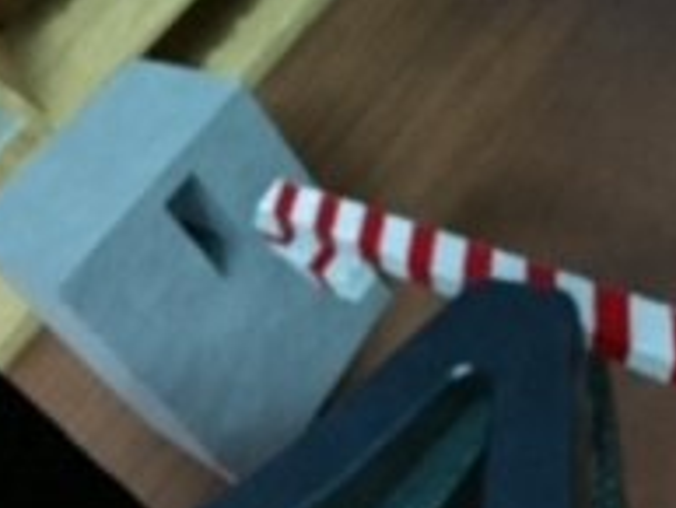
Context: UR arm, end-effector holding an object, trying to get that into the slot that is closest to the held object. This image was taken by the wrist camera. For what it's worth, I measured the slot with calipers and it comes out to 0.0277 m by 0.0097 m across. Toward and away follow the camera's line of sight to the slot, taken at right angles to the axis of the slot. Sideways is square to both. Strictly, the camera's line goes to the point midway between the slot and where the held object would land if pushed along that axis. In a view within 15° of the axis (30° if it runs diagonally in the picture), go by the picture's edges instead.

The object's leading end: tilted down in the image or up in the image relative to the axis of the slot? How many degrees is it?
Up, 1 degree
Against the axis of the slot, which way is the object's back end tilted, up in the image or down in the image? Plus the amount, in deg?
Down, 1 degree
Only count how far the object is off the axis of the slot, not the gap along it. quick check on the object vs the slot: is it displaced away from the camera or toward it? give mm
toward the camera, 12.2 mm
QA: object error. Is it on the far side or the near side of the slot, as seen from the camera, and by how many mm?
Near side, 12.2 mm
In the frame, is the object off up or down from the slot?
up
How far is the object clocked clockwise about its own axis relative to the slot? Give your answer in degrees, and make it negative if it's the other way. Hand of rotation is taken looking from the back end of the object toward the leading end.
0
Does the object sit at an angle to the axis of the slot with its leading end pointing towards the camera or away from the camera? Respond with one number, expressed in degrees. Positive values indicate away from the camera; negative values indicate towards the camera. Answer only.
1
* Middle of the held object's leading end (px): (273, 223)
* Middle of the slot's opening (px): (209, 227)
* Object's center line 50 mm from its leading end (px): (470, 299)
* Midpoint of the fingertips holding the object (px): (535, 312)
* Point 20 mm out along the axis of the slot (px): (264, 249)
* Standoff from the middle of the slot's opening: 33.0 mm
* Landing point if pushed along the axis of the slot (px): (179, 188)
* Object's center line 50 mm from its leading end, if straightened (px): (474, 295)
